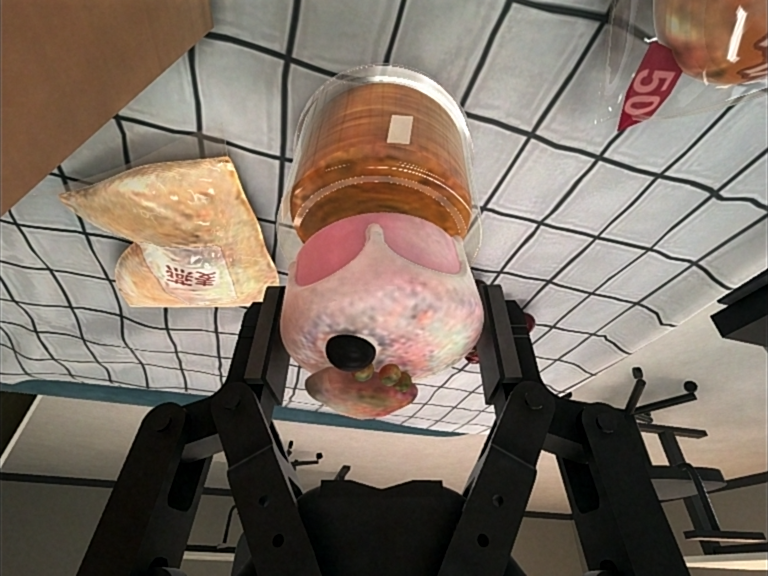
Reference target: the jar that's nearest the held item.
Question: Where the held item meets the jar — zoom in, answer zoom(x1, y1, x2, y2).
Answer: zoom(130, 30, 580, 480)
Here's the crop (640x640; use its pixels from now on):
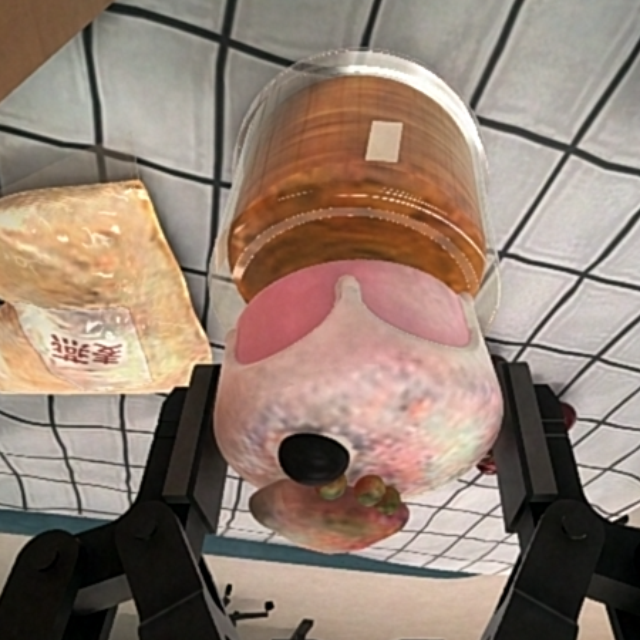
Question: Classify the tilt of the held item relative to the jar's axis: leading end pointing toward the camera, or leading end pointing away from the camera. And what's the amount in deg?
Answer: toward, 1°
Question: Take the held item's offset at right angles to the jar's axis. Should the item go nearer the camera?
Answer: Yes
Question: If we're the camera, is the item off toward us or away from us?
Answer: away from us
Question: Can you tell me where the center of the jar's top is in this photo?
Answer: [354, 311]
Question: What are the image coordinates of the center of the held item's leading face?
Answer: [357, 338]
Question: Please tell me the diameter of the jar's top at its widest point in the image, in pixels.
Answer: 294 px
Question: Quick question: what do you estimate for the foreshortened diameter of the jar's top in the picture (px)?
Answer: 203 px
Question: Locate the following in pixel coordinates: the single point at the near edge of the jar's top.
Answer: [359, 186]
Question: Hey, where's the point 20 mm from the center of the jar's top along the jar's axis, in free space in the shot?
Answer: [351, 368]
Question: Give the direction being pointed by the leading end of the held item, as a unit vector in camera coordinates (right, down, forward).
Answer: [-0.07, -0.80, 0.59]
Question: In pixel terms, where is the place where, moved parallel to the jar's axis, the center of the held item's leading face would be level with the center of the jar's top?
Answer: [357, 321]
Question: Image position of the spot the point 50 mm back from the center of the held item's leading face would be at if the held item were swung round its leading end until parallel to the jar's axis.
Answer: [349, 510]
